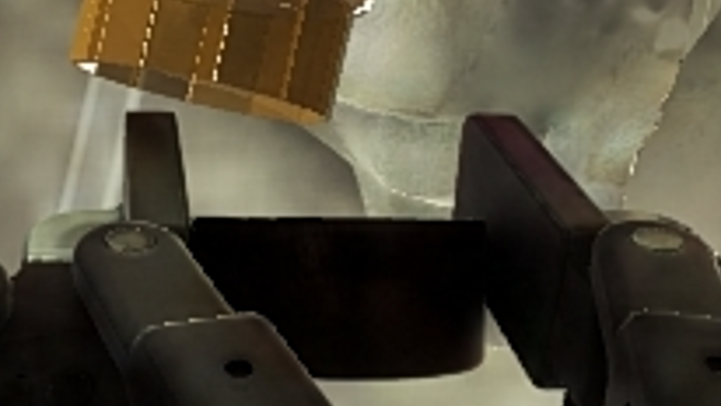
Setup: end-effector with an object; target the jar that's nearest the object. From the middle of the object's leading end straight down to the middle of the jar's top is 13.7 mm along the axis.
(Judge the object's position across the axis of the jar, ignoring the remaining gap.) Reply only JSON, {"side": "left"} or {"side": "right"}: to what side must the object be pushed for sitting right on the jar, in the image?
{"side": "left"}
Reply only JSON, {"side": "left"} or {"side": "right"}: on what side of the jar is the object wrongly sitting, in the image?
{"side": "right"}
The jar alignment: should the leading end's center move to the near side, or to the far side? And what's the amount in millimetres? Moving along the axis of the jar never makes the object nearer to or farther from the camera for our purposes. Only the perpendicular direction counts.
Unclear from this view: somewhere between 11.0 mm to the near side and 8.0 mm to the far side. I'd look again from closer, or from another side.
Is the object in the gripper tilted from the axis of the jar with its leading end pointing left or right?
left
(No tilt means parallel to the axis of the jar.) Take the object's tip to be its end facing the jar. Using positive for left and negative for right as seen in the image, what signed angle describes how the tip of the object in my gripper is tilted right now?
12°
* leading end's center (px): (321, 218)
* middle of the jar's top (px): (199, 93)
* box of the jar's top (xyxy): [70, 60, 329, 124]
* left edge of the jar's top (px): (71, 65)
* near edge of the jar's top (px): (194, 77)
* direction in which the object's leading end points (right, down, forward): [0.01, -1.00, 0.05]
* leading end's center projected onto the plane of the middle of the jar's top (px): (342, 122)
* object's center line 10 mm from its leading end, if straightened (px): (305, 288)
